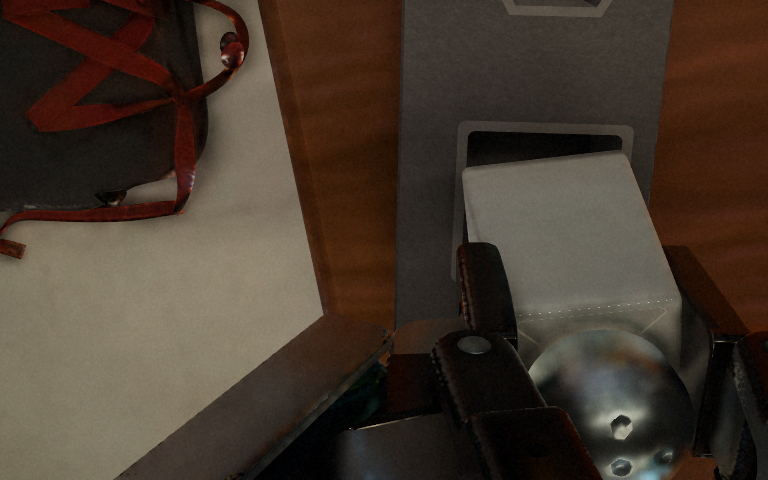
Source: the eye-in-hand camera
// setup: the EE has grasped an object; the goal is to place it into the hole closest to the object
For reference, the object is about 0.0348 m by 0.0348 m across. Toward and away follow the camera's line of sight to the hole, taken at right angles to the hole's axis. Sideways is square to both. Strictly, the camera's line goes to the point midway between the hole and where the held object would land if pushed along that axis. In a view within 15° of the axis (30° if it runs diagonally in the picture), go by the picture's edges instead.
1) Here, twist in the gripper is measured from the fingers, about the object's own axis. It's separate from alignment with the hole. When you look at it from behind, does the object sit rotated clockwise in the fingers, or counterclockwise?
counterclockwise
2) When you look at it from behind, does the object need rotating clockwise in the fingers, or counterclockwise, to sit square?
clockwise
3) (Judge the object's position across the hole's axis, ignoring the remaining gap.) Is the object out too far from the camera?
Yes
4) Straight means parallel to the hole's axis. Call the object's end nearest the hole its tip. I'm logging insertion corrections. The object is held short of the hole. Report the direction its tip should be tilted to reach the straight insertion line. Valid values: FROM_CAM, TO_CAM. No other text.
FROM_CAM
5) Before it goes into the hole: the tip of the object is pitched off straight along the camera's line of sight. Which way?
Toward the lens
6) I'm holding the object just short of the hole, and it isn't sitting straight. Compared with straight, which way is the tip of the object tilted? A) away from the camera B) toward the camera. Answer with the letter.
B
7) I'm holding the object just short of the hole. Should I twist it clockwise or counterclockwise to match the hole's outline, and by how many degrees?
Clockwise, 9 degrees.
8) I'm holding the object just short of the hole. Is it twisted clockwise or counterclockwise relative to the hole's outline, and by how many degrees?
Counterclockwise, 9 degrees.
